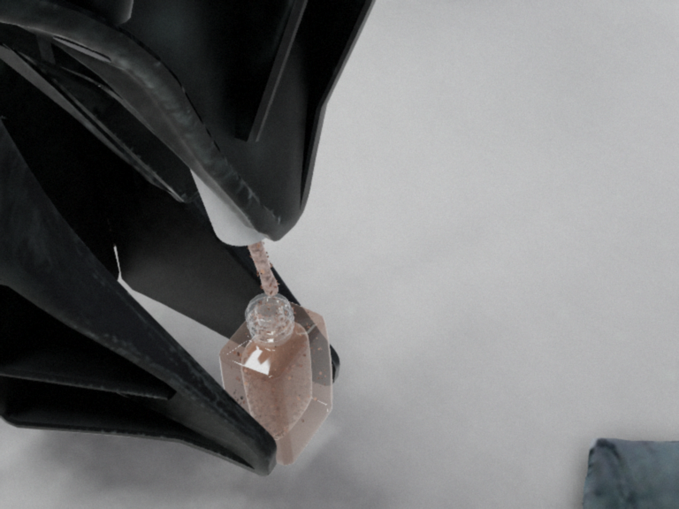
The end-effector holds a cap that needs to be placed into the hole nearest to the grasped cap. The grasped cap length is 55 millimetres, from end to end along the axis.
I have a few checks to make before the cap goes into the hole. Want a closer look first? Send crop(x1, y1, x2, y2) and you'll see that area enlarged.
crop(180, 200, 360, 380)
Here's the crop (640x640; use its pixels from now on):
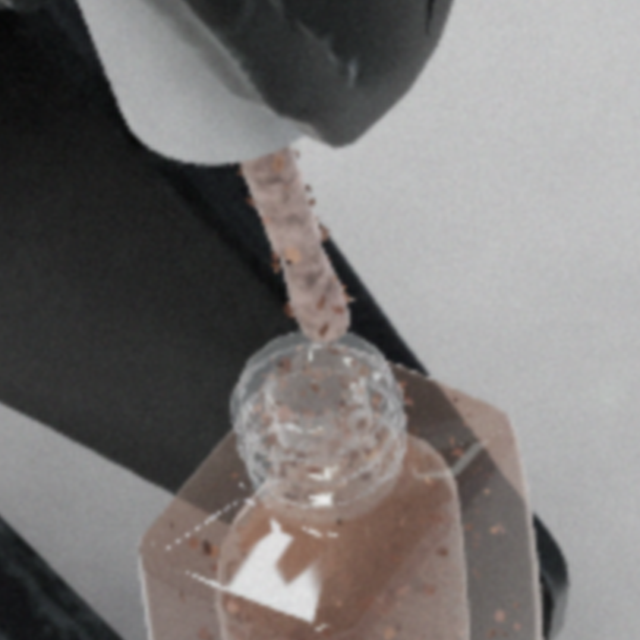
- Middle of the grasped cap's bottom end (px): (332, 326)
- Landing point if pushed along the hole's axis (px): (346, 431)
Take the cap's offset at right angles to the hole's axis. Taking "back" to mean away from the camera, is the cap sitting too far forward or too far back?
too far forward
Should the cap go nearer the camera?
No
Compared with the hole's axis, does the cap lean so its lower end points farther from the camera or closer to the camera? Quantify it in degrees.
Farther, 3 deg
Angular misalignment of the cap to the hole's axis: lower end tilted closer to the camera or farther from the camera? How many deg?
Farther, 3 deg
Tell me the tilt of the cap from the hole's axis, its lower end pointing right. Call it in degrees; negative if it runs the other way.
8
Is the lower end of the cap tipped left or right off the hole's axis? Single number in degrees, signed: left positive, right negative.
-8
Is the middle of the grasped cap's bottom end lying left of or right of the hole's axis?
Right
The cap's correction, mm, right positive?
-2 mm
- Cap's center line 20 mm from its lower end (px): (261, 126)
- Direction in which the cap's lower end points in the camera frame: [0.17, 0.65, 0.74]
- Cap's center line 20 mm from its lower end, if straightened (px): (302, 107)
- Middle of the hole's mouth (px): (313, 380)
